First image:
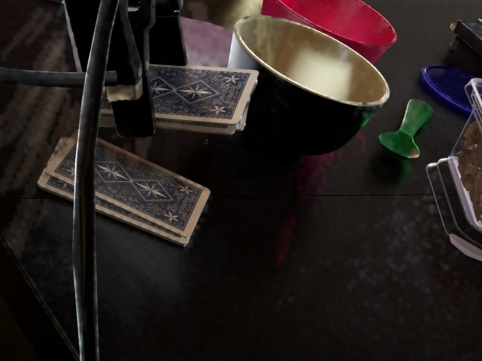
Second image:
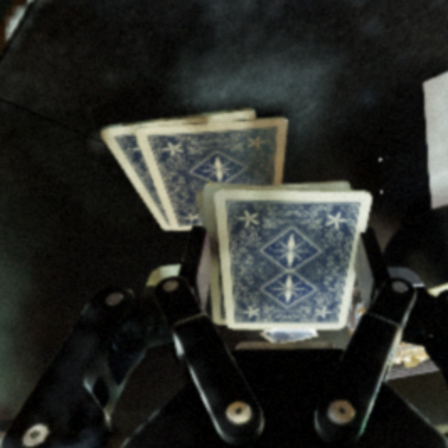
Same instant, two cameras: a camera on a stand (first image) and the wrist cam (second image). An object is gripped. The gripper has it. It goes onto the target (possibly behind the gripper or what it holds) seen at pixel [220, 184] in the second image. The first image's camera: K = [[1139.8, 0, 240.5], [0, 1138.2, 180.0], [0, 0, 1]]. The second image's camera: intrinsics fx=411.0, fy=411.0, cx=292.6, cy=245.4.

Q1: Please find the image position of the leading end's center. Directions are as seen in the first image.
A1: (172,101)
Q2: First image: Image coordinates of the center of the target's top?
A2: (131,180)
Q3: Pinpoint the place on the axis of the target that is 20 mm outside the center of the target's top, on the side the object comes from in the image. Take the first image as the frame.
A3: (143,152)
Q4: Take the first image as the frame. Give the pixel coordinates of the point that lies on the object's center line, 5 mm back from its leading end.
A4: (172,93)
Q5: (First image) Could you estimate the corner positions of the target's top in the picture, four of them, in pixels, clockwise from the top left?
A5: (77,127), (212,189), (190,239), (42,171)
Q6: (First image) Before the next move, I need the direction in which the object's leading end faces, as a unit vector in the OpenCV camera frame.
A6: [0.03, 0.83, 0.56]
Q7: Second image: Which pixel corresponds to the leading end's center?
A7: (280,263)
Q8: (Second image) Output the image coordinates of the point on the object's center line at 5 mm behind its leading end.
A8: (280,270)
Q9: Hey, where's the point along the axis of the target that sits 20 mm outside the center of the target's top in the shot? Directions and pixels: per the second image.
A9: (224,218)
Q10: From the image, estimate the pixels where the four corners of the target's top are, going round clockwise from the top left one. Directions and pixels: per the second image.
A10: (131,128), (289,117), (278,220), (172,231)
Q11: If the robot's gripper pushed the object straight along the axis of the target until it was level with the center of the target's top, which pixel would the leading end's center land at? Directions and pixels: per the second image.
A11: (267,183)
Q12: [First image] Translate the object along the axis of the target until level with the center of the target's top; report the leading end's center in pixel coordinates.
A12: (145,165)
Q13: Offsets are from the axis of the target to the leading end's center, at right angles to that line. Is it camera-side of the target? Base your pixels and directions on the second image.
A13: No.
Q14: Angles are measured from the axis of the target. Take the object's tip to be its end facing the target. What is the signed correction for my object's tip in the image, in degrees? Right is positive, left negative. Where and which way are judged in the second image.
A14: -8°
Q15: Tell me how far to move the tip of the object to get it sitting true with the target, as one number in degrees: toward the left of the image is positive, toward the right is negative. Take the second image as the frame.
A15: 8°
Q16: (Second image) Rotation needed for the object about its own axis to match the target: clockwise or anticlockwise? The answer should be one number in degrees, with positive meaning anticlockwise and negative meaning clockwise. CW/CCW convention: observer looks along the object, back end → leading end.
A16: -1
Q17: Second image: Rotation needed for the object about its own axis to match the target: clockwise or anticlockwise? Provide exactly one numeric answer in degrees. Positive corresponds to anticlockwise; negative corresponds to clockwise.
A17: -1
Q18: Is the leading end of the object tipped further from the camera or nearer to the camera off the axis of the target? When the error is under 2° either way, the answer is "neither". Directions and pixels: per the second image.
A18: further
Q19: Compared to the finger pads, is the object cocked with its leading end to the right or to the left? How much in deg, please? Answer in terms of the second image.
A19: Can't tell exactly from this view: somewhere between 7° left and 30° right. I'd look again from closer, or from another side.
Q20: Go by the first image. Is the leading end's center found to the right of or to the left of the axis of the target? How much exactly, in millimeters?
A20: 4.0 mm right
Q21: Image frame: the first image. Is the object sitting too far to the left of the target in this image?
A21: No
